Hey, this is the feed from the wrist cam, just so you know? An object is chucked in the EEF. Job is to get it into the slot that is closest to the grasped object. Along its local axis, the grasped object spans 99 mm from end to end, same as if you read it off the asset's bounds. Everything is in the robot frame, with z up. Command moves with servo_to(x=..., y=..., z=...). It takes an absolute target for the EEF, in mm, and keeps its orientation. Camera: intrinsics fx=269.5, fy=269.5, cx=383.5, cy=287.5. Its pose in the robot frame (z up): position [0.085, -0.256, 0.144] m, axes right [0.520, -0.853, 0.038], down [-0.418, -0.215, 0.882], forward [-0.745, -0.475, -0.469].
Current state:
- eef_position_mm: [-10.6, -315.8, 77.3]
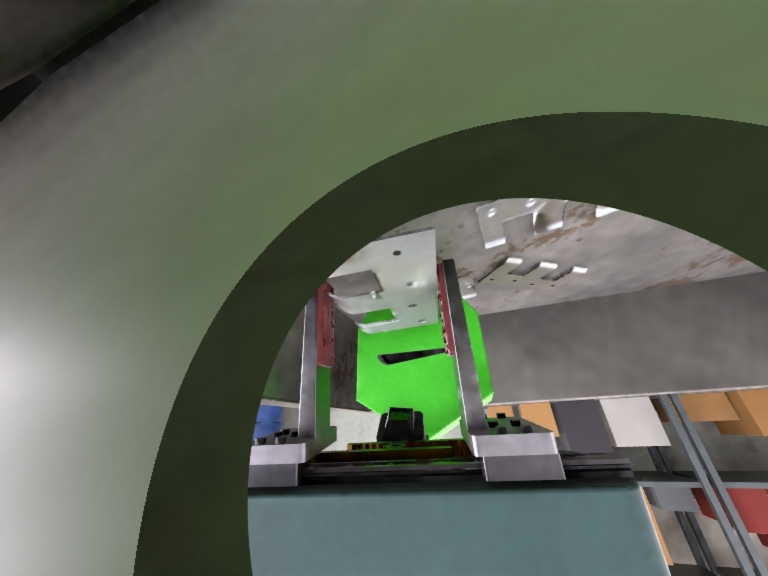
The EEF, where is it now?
[-10.6, -315.8, 77.3]
